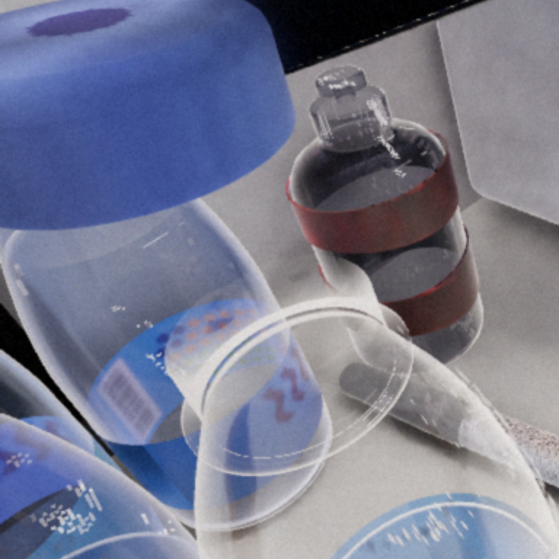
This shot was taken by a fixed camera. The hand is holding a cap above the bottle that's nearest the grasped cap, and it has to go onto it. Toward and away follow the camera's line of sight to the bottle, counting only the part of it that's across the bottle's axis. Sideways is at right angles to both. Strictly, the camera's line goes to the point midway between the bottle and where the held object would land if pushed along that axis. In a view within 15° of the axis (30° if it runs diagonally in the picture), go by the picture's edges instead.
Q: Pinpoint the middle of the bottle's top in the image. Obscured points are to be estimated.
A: (299, 371)
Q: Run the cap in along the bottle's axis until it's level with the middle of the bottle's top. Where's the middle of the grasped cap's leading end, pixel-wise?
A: (275, 387)
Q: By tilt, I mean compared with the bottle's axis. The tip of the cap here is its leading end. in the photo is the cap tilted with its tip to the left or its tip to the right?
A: left
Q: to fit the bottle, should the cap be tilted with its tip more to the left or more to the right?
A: right
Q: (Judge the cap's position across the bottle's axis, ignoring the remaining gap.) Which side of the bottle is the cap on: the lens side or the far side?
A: the lens side
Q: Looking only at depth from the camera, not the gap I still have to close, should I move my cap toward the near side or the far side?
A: Toward the far side.
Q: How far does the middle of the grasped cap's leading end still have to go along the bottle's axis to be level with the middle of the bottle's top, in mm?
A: 38 mm
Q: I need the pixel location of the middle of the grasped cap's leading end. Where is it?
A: (141, 147)
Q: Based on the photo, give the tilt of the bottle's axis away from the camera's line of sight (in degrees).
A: 49°
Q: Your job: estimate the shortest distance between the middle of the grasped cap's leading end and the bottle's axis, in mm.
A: 4 mm
